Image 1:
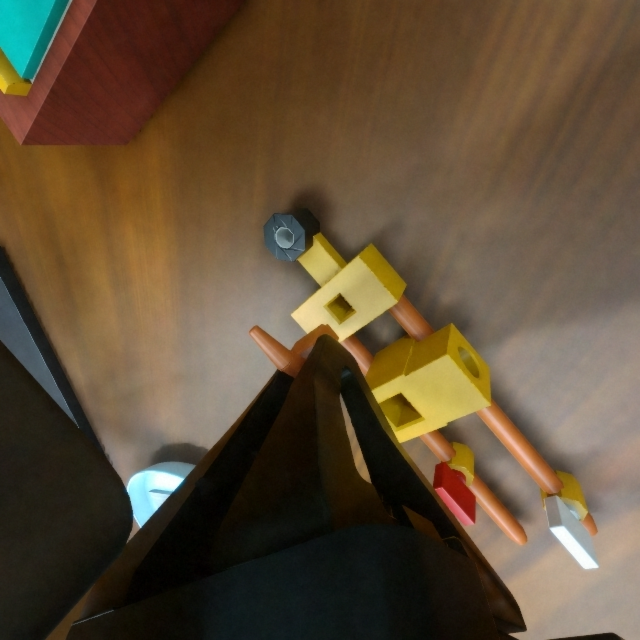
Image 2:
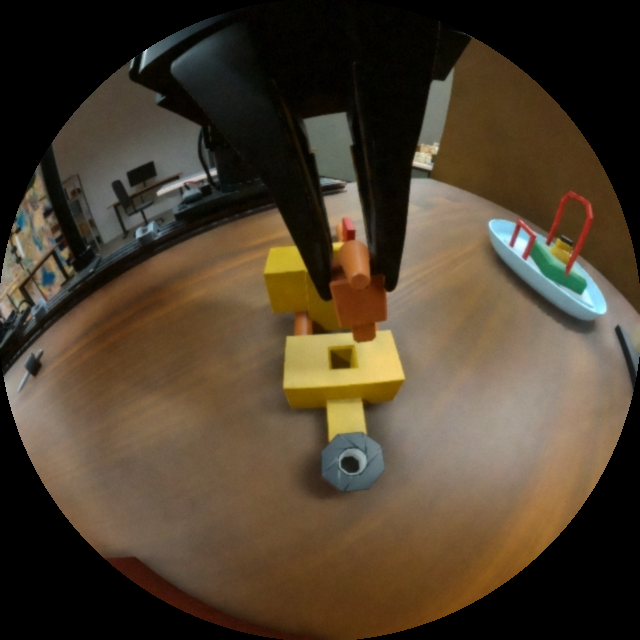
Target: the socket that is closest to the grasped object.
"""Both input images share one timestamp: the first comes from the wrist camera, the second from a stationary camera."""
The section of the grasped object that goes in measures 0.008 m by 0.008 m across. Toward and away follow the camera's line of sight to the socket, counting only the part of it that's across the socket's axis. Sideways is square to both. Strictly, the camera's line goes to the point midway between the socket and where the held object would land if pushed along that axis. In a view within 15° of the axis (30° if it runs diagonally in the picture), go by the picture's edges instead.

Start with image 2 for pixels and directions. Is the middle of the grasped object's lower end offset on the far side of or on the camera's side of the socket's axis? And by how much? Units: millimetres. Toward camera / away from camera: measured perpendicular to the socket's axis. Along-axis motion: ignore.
far side, 6 mm

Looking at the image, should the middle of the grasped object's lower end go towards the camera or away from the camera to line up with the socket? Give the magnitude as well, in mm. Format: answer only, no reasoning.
towards, 6 mm

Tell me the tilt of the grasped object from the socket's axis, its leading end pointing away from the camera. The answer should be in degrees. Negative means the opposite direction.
-2

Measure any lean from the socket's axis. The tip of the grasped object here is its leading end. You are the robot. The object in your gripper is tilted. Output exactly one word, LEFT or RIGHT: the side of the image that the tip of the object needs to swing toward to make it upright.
LEFT

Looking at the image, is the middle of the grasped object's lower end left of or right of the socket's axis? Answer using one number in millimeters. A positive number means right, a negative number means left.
7

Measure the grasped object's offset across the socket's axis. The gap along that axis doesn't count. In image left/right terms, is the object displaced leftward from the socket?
No
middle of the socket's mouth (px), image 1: (339, 309)
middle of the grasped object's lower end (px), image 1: (327, 332)
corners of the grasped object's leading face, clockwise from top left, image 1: (316, 331), (328, 322), (338, 334), (326, 342)
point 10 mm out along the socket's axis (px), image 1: (331, 319)
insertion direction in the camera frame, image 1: [0.39, -0.43, 0.82]
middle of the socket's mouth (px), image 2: (342, 357)
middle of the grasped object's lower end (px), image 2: (364, 336)
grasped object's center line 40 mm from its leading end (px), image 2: (349, 232)
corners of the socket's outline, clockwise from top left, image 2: (329, 347), (353, 346), (357, 366), (330, 368)
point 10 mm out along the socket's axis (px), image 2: (343, 340)
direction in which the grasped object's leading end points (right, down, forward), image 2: [0.22, 0.72, 0.66]
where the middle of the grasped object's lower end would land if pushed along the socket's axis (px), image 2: (362, 346)
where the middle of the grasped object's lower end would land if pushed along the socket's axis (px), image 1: (333, 326)
